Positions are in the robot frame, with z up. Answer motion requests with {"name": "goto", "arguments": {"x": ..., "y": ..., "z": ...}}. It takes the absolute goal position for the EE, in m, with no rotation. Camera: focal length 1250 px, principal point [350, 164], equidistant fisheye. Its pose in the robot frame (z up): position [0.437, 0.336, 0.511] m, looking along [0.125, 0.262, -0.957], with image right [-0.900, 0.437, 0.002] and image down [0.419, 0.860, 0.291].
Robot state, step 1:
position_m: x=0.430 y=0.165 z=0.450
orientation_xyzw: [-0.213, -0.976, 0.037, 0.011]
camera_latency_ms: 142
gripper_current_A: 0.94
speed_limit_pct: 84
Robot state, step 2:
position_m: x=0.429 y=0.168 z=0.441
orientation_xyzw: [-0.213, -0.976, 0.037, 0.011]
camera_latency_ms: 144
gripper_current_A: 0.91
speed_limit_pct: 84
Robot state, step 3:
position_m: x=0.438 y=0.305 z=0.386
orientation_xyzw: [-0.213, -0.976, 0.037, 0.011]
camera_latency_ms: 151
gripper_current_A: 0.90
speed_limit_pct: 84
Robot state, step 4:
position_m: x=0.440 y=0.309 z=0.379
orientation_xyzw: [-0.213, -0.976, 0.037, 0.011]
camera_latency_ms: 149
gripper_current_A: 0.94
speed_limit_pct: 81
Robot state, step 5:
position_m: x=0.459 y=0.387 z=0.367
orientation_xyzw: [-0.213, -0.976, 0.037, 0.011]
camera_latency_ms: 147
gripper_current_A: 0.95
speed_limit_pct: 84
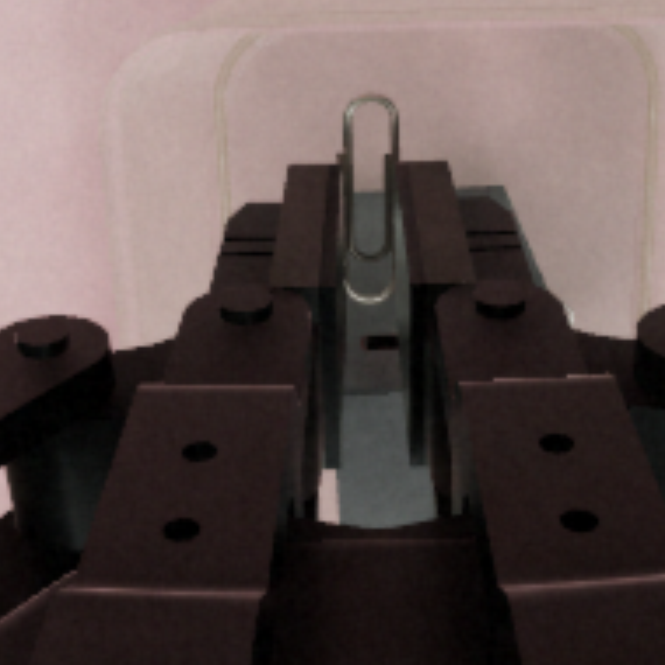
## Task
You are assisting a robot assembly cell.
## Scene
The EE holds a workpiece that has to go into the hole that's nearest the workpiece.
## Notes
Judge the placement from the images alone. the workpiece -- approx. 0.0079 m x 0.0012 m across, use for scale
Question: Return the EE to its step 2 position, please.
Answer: {"name": "goto", "arguments": {"x": 0.429, "y": 0.168, "z": 0.441}}

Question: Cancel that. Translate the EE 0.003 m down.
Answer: {"name": "goto", "arguments": {"x": 0.459, "y": 0.387, "z": 0.364}}
